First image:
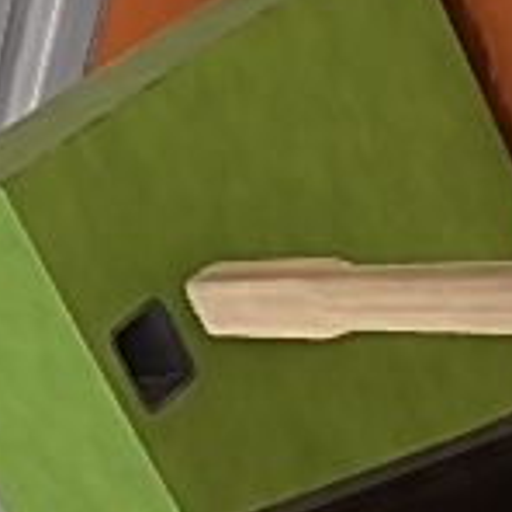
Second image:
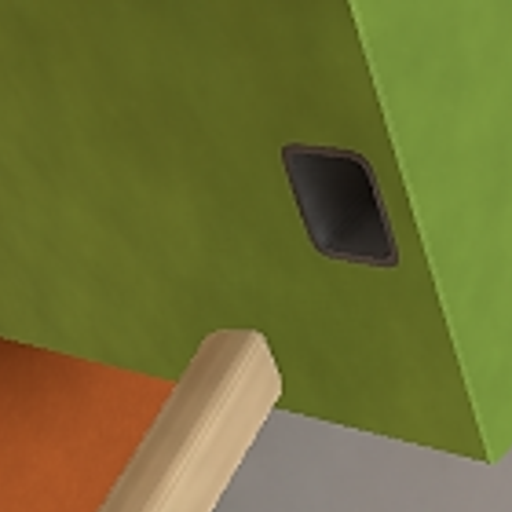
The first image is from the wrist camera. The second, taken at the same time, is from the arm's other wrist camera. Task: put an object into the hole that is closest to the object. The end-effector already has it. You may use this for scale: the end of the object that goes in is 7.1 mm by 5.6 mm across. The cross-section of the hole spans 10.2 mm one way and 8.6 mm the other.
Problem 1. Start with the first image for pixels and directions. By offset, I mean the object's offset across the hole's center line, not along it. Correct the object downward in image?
Yes
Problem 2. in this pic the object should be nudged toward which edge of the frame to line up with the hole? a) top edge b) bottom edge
b
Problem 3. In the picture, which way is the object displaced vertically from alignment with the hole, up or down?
Up
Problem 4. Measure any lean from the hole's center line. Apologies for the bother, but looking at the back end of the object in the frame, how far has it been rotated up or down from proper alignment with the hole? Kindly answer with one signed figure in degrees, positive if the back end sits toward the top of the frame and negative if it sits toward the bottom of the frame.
-5°
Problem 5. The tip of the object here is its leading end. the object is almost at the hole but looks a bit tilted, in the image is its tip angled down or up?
its tip is angled up.
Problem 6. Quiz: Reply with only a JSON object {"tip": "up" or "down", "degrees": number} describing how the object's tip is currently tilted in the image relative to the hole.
{"tip": "up", "degrees": 5}
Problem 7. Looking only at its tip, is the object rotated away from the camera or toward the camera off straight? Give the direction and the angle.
Away from the camera, 15°
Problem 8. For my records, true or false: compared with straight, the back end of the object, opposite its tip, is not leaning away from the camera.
True
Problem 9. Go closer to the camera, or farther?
Farther.
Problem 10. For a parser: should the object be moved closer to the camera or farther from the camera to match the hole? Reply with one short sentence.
It should be moved farther from the camera.
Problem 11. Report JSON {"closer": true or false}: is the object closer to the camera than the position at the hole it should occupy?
{"closer": true}
